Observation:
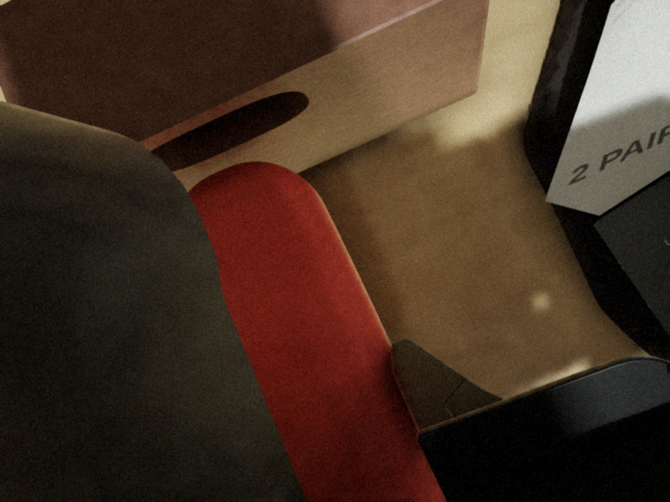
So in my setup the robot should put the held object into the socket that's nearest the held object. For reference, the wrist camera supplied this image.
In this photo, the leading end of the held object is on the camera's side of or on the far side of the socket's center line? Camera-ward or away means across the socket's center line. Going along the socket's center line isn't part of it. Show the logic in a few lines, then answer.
Leading end at [228, 172], socket at [224, 134]
Gap along the axis ≈ 3.3 mm
Pushed straight in, it lands at [222, 158]
Its miss has a component of 21.7 px away from the camera
Scale that way ≈ 1.36 px/mm
Offset = 21.7 / 1.36 = 16.0 mm
Answer: Far side
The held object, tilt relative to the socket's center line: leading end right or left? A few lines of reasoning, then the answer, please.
Leading end at [228, 172]
50 mm back along its center line: [307, 386]
If it were straight, that would be at [313, 384]
The difference has a component of 6.6 px left
At about 4.72 px/mm, that's 6.6 / 4.72 = 1.4 mm
Its back end leans asin(1.4 / 50) = 2° that way, so its leading end points right
Answer: Right
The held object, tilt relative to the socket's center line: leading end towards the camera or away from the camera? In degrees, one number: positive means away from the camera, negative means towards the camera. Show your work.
If it were straight, the held object would be seen about 75° from end-on
It's seen about 73° from end-on
Its back end leans 75 - 73 = 2° towards the camera, so its leading end points away from the camera
Answer: 2
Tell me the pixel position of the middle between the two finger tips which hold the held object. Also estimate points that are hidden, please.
[310, 400]
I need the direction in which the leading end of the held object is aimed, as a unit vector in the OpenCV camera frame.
[-0.36, -0.92, 0.15]
